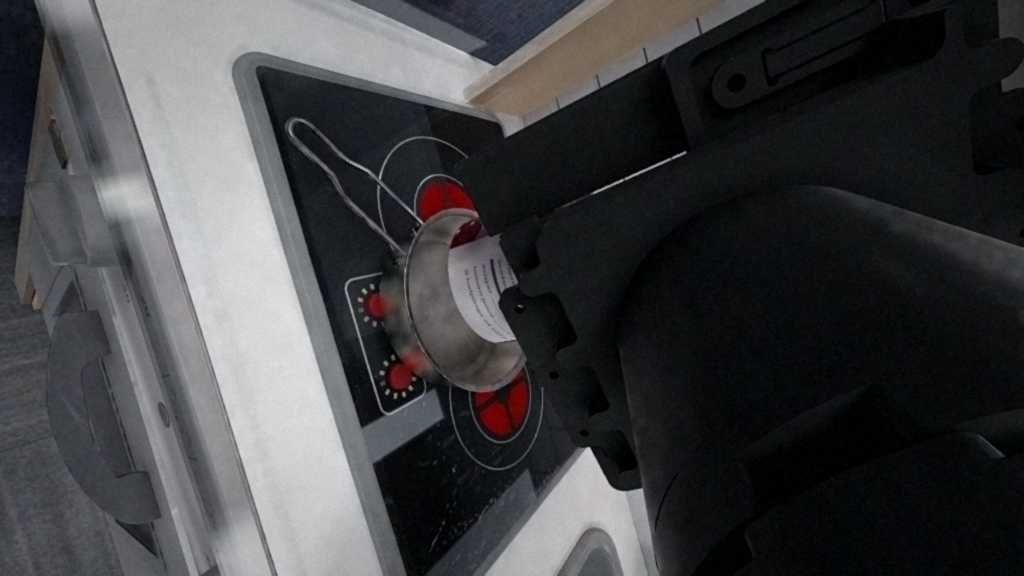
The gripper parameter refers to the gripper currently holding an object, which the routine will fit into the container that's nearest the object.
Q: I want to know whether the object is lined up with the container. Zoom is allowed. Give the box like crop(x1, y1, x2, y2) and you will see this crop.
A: crop(300, 110, 660, 470)
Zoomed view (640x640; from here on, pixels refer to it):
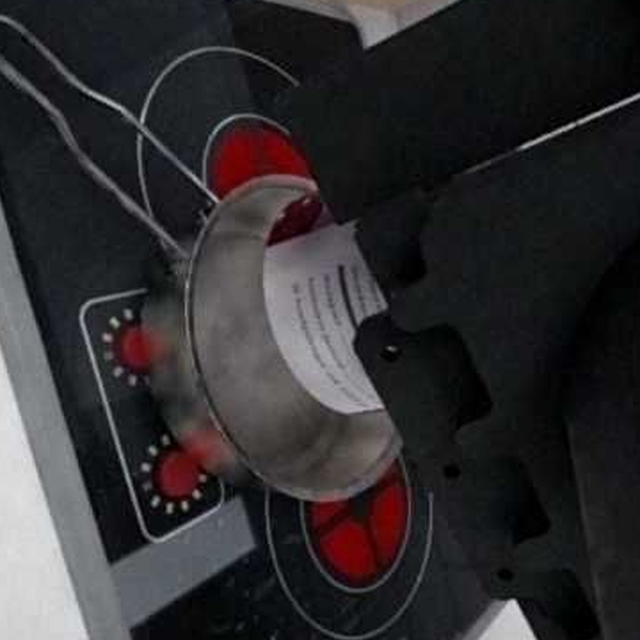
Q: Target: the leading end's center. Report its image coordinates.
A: (345, 301)
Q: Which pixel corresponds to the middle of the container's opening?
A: (322, 332)
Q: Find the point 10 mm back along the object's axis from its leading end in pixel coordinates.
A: (372, 294)
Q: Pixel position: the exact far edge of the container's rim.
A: (406, 308)
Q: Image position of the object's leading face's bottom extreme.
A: (373, 410)
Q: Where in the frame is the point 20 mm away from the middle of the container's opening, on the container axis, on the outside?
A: (373, 319)
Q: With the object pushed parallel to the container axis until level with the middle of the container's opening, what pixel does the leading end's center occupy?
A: (306, 312)
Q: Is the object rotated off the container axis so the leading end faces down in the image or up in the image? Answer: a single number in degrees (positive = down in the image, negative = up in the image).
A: -1
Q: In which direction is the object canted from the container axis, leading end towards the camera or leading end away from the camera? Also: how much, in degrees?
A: towards, 1°
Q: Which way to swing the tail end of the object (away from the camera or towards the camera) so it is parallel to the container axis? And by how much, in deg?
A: towards, 1°
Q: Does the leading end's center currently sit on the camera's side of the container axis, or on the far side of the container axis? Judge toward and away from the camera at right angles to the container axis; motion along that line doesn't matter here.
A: camera's side
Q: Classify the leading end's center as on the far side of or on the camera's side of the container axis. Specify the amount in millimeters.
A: camera's side, 5 mm
